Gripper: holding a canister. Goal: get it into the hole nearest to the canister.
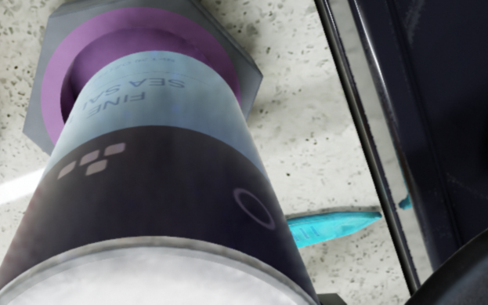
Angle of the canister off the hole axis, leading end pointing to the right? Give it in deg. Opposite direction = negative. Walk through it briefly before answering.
Leading end at (157, 134)
50 mm back along its center line: (157, 191)
If it were straight, that would be at (155, 192)
The difference has a component of 1.3 px to the right
At about 2.61 px/mm, that's 1.3 / 2.61 = 0.5 mm
Its tail end leans asin(0.5 / 50) = 1° that way, so its leading end points to the left
Final answer: -1
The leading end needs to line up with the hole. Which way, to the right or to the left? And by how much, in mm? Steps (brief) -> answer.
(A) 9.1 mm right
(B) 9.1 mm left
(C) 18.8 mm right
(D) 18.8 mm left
Leading end at (157, 134), hole at (141, 105)
Gap along the axis ≈ 33.9 mm
Pushed straight in, it lands at (157, 106)
Its miss has a component of 16.5 px to the right
Scale that way ≈ 1.82 px/mm
Offset = 16.5 / 1.82 = 9.1 mm
Final answer: B
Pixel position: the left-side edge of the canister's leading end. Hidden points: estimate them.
(69, 129)
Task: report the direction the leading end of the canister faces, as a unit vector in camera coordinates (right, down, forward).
[-0.03, -0.28, 0.96]
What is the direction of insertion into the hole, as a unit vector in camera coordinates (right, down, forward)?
[-0.02, -0.29, 0.96]
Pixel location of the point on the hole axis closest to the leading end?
(138, 132)
